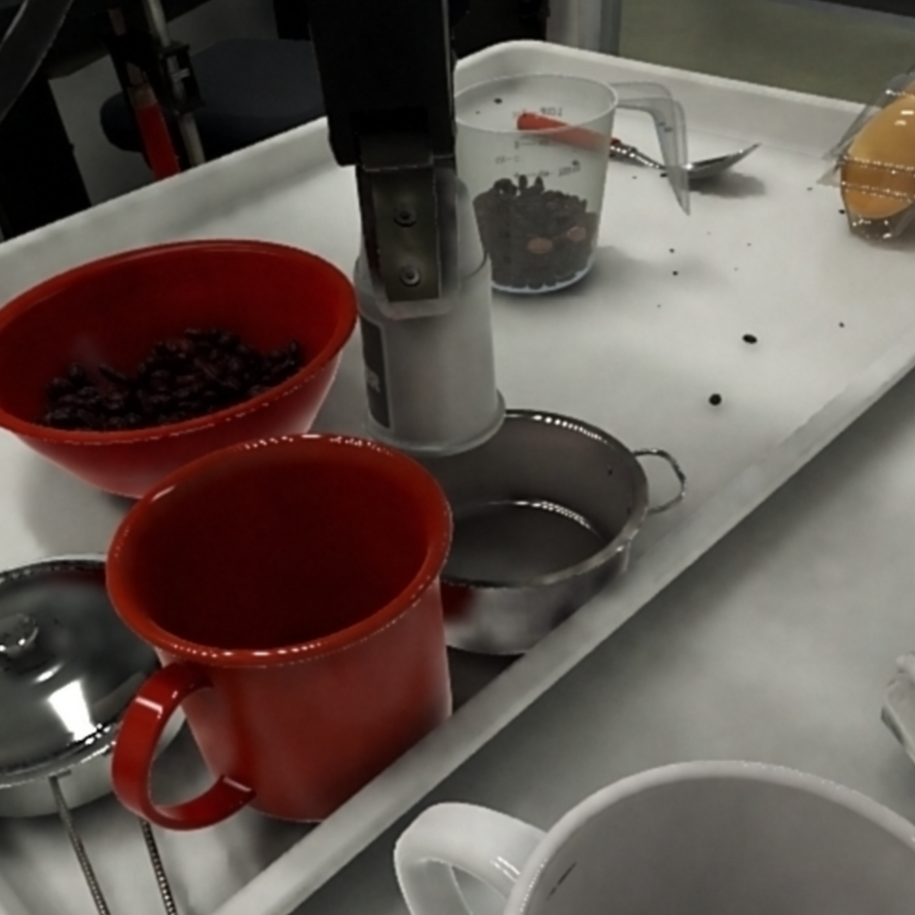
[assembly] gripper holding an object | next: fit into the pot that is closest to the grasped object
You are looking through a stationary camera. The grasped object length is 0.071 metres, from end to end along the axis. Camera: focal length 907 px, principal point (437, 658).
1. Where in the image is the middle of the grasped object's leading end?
(433, 415)

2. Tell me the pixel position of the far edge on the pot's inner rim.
(494, 414)

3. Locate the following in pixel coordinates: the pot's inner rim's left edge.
(370, 498)

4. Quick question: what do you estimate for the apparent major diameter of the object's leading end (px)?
143 px

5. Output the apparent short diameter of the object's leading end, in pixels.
81 px

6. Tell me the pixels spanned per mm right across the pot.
2.9

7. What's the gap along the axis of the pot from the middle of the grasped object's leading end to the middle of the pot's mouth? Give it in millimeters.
28.3 mm

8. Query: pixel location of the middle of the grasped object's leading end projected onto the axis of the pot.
(500, 417)

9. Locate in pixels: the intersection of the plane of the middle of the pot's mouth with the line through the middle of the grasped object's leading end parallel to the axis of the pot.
(440, 486)

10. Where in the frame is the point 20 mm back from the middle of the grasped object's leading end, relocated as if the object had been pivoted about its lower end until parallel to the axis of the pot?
(428, 359)

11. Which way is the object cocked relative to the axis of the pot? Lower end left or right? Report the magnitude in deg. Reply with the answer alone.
0 degrees

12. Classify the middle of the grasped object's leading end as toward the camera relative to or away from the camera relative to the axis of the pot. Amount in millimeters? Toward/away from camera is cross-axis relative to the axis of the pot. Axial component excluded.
Away, 3.8 mm

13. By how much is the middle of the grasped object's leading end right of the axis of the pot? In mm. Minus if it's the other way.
-21.2
